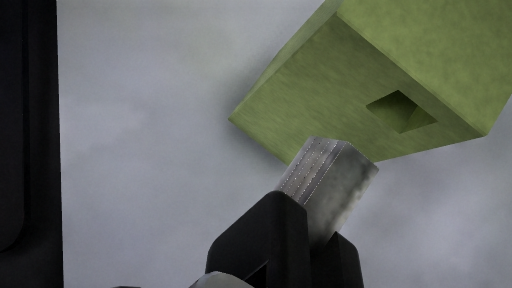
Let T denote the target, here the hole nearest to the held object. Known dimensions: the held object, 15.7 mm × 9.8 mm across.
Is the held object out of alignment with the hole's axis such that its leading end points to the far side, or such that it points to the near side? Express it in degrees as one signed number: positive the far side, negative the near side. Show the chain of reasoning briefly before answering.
If it were straight, the held object would be seen about 70° from end-on
It's seen about 76° from end-on
Its rear end leans 76 - 70 = 6° to the far side, so its leading end points to the near side
Final answer: -6
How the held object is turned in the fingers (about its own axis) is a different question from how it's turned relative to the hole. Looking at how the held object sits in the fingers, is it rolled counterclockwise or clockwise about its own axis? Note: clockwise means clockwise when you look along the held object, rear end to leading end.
clockwise
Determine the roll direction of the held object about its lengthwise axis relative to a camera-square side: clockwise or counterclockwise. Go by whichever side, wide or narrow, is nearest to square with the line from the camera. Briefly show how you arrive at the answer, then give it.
Across its leading end, its midline runs from [328, 136] to [359, 163]
Square to the camera, that would run from [324, 137] to [363, 162]
So it's rolled about 30° clockwise
Final answer: clockwise
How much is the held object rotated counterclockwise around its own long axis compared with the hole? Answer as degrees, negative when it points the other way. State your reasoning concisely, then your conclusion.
Across its leading end, its midline runs from [328, 136] to [359, 163]
Matched to the hole, that would run from [326, 136] to [362, 163]
So it's rolled about 15° clockwise
Final answer: -15
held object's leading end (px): [344, 150]
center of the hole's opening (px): [399, 113]
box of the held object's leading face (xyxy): [310, 133, 381, 167]
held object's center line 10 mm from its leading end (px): [318, 188]
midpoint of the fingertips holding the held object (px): [284, 244]
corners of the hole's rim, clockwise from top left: [363, 106], [399, 89], [438, 121], [398, 134]
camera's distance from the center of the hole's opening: 12.2 cm
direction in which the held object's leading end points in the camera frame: [0.57, -0.80, 0.17]
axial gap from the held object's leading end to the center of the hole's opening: 14.2 mm
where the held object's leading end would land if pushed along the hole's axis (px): [378, 99]
